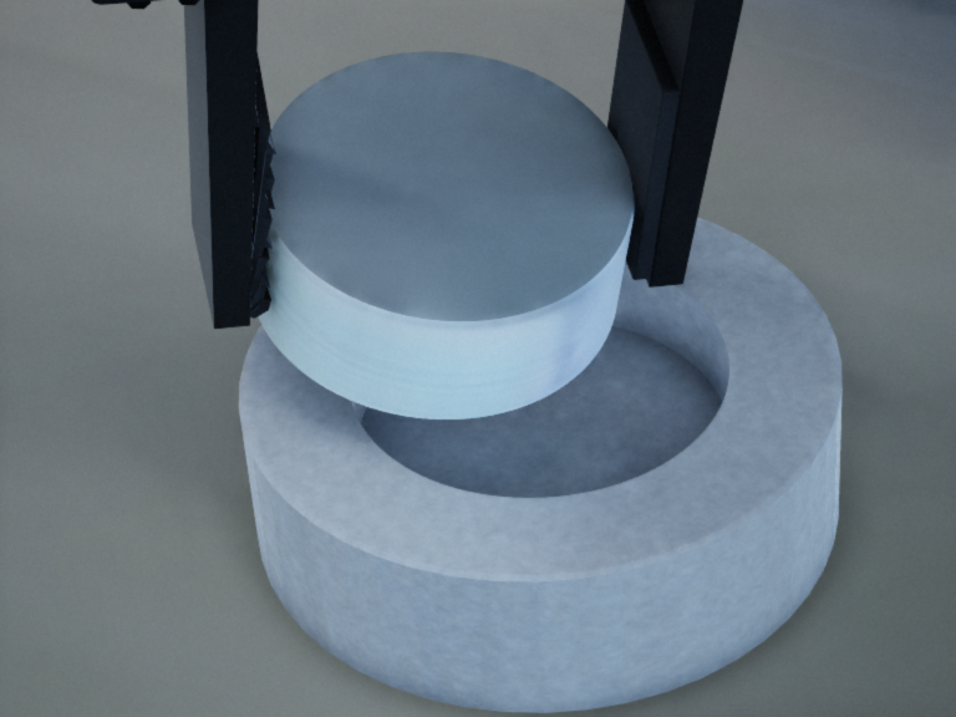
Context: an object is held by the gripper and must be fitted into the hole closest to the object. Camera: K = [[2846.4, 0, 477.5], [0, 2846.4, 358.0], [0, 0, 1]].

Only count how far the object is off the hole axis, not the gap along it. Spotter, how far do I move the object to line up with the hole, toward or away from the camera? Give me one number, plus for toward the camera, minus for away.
+13 mm

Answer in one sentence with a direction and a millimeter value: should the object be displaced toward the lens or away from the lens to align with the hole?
It should be displaced 13 mm toward the lens.

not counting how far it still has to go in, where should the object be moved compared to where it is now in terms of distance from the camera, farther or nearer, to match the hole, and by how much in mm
nearer, 13 mm

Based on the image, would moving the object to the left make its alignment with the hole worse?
Yes

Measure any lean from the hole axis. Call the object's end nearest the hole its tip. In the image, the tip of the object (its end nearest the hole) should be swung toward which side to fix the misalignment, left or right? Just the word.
right

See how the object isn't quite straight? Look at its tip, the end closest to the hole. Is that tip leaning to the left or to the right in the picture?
Left

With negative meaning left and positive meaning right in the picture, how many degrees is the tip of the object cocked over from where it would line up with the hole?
-8°

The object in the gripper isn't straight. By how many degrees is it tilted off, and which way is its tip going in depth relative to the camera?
10°, tip away from the camera

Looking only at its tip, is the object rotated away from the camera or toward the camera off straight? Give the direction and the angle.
Away from the camera, 10°

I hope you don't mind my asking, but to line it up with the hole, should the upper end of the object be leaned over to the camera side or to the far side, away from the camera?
Far side
